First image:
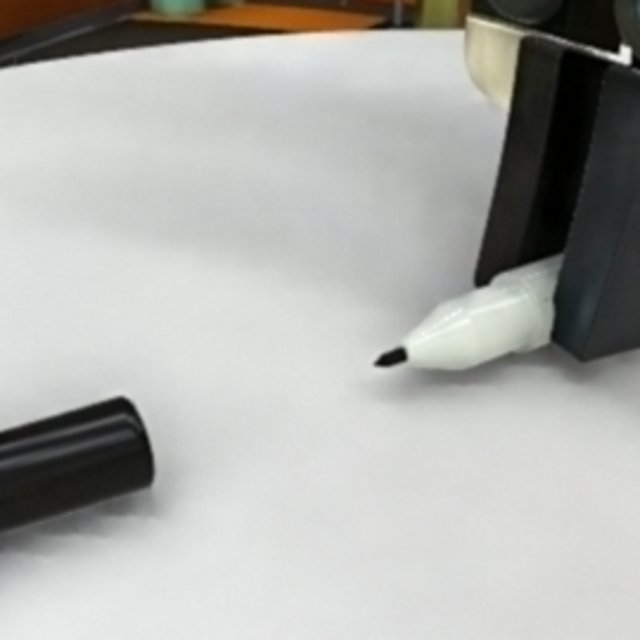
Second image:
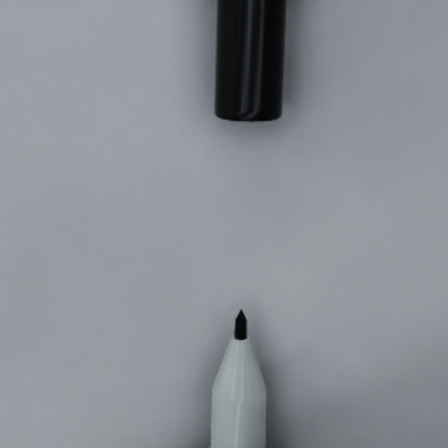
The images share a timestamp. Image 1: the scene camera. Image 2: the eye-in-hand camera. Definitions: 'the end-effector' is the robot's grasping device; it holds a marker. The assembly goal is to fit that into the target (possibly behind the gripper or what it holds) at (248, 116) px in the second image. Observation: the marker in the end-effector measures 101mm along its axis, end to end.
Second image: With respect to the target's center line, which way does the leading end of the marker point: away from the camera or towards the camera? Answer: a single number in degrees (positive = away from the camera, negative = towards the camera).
0
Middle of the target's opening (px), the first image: x=136, y=441
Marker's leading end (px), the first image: x=371, y=365
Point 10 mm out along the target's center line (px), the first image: x=221, y=414
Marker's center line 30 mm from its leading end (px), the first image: x=531, y=306
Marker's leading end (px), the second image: x=241, y=308
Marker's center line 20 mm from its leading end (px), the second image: x=238, y=423
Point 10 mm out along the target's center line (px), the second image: x=246, y=181
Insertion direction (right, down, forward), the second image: [0.00, -0.97, -0.25]
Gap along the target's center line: 30.4 mm
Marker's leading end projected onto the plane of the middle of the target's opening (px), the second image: x=247, y=116
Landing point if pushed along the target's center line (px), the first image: x=137, y=442
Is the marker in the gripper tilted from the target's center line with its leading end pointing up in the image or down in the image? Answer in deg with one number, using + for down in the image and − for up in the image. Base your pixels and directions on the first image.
0
